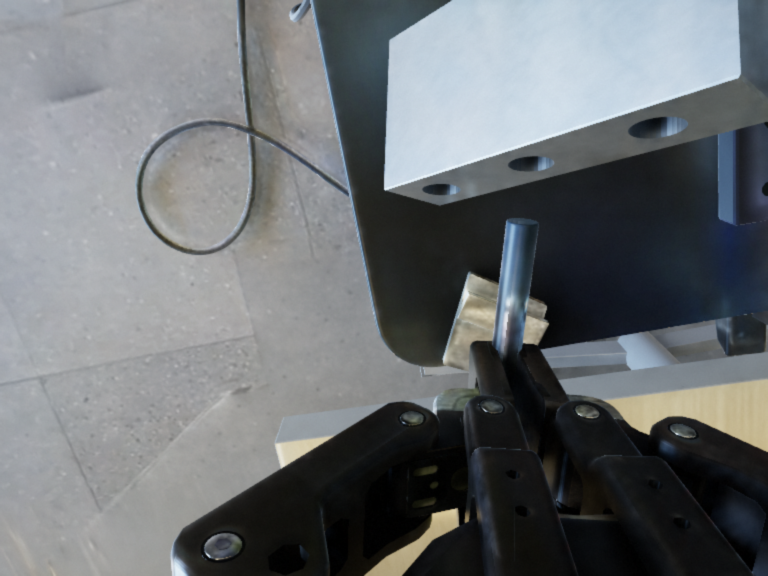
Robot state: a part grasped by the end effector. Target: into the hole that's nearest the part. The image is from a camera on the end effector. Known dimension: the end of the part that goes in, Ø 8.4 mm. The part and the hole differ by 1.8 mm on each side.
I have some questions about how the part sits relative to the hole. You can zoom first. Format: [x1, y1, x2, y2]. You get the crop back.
[410, 110, 640, 340]
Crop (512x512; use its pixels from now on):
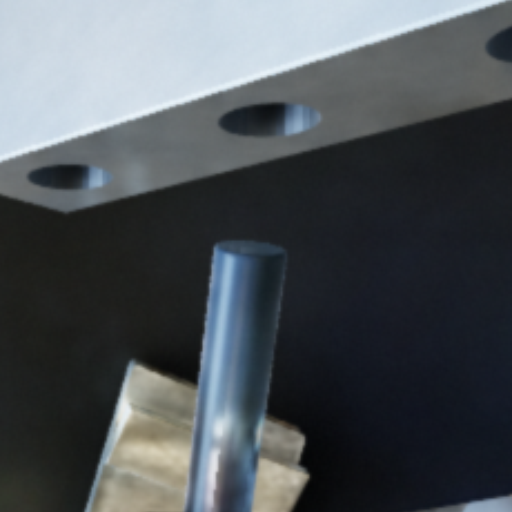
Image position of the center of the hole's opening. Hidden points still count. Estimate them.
(269, 120)
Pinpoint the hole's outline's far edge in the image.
(268, 136)
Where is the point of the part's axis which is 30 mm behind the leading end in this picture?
(221, 480)
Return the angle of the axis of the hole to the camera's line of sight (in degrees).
71°
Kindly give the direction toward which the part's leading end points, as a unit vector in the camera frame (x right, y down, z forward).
[0.04, -0.94, -0.34]
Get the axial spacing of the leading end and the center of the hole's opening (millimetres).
16.0 mm
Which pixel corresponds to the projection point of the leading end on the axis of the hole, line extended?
(268, 250)
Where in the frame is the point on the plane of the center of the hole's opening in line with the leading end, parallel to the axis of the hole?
(252, 116)
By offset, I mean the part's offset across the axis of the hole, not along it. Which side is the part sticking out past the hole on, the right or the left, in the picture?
left
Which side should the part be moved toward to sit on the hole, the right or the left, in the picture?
right
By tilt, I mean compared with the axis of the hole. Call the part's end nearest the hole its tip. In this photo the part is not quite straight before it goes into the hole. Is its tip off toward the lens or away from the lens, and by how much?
Toward the lens, 26°
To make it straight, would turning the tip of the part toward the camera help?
No
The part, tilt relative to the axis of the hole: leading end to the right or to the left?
Right
